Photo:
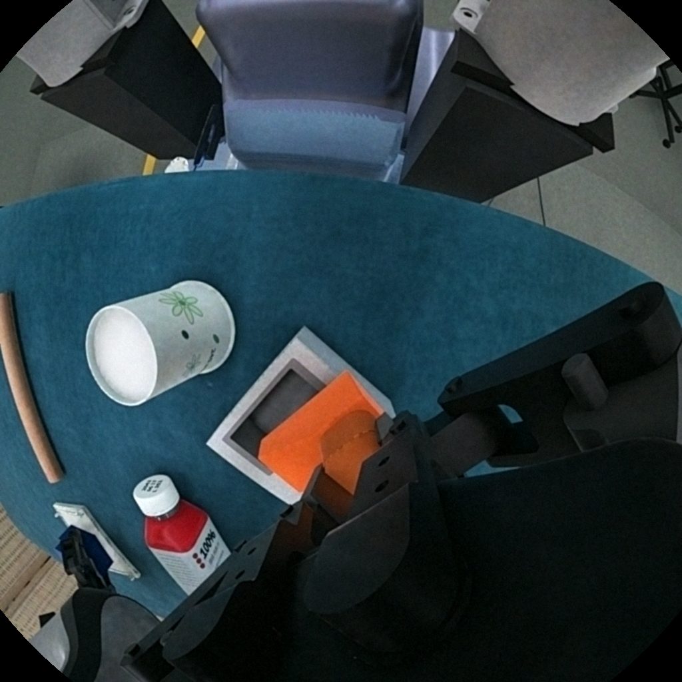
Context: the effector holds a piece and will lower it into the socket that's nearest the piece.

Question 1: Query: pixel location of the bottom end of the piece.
[321, 426]
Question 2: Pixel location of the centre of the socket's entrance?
[279, 423]
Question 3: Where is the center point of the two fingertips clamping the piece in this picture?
[367, 461]
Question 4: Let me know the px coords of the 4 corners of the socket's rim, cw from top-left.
[290, 367], [336, 405], [270, 469], [229, 437]
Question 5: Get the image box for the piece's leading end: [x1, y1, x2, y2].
[260, 369, 382, 474]
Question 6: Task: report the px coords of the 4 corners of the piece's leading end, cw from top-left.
[260, 440], [346, 369], [382, 409], [298, 474]
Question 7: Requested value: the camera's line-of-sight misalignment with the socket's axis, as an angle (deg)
31 degrees
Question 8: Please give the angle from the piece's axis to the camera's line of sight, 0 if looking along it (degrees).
27 degrees
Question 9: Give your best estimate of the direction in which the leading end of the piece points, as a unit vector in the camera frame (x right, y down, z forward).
[-0.15, -0.18, 0.97]
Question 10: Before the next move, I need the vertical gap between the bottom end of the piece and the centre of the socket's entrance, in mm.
14.8 mm
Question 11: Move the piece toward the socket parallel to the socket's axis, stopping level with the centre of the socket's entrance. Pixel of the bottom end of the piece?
[322, 414]
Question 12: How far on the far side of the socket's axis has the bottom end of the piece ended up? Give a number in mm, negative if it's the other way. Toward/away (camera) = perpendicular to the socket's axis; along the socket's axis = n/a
-14.4
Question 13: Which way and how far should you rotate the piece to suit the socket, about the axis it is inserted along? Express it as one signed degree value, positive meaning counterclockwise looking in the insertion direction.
+8°
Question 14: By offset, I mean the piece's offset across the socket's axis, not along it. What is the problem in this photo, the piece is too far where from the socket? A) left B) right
B
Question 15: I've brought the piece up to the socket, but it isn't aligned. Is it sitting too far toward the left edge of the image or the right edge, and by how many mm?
The right edge, 24.2 mm
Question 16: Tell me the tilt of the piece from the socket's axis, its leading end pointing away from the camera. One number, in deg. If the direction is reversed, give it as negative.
+4
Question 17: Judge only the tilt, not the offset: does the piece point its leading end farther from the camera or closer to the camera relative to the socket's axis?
farther
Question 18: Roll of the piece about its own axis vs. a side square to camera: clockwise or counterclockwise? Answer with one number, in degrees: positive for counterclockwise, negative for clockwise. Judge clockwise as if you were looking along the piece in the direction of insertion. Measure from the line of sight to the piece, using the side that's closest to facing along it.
+31
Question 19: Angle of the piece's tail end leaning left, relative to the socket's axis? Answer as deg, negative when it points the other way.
-8
